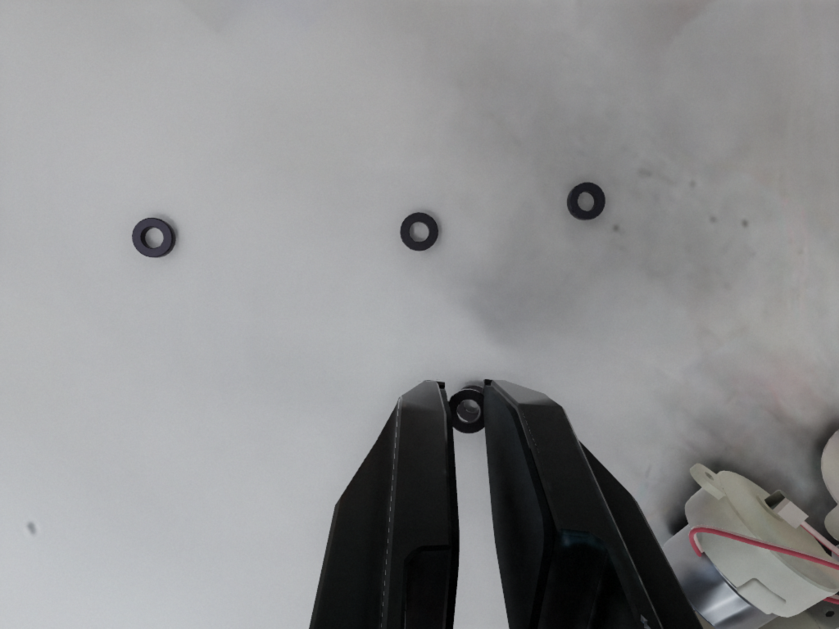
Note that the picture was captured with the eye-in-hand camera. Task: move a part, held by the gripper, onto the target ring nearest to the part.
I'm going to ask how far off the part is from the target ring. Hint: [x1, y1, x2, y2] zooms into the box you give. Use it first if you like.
[400, 320, 530, 450]
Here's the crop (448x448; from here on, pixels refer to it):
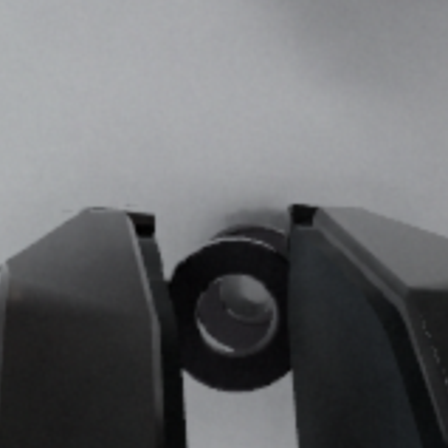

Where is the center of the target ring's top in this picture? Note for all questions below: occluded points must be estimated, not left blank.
[255, 291]

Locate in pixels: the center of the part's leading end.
[234, 311]

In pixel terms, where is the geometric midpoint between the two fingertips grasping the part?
[235, 241]

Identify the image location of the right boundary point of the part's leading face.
[308, 311]

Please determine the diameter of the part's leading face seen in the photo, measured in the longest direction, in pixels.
151 px

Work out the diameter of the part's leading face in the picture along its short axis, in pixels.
148 px

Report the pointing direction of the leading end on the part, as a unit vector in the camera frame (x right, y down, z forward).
[0.01, 0.05, 1.00]

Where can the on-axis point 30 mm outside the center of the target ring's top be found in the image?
[352, 426]

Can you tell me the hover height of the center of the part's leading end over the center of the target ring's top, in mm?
17.6 mm

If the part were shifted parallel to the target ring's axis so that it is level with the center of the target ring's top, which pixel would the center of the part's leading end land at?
[193, 248]

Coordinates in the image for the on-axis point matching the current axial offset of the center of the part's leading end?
[305, 361]

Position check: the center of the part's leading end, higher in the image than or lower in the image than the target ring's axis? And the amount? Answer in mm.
higher, 3.3 mm

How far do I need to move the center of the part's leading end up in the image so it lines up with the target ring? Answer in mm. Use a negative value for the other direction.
-3.3

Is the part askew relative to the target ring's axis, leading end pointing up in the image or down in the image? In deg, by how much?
down, 7°
